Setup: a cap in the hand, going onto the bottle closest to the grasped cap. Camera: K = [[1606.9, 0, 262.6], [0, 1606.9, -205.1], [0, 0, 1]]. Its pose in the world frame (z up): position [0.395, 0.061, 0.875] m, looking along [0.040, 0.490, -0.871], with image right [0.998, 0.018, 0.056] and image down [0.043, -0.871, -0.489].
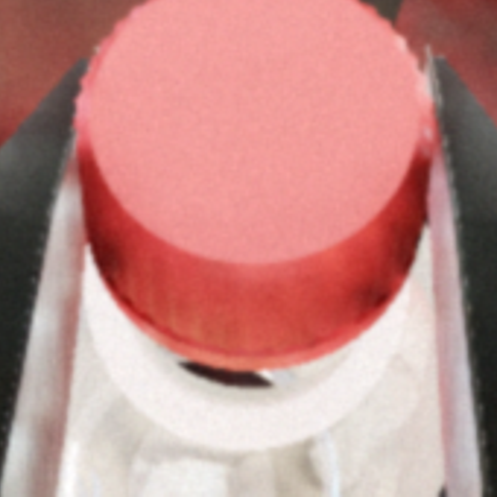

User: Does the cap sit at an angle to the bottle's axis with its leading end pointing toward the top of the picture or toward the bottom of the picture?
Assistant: Down
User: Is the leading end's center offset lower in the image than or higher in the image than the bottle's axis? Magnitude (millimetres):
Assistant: 2.2 mm higher
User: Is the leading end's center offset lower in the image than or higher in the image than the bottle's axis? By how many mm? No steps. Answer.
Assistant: 2.2 mm higher
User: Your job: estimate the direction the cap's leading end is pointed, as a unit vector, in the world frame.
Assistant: [0.06, -0.20, -0.98]
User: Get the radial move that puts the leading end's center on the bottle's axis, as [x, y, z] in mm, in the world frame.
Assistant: [0.2, -2.2, 0.0]
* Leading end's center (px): (254, 205)
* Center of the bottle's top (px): (247, 273)
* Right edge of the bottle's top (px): (410, 275)
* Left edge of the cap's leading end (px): (85, 207)
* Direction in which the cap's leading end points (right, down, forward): [0.00, 0.65, 0.76]
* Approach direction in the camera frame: [-0.06, 0.49, 0.87]
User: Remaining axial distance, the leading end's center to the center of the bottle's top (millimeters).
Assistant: Can't tell exactly from nearly end-on: probably 10 to 28 mm. A look from the side would help.
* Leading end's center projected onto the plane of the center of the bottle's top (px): (245, 250)
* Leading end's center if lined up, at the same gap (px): (256, 230)
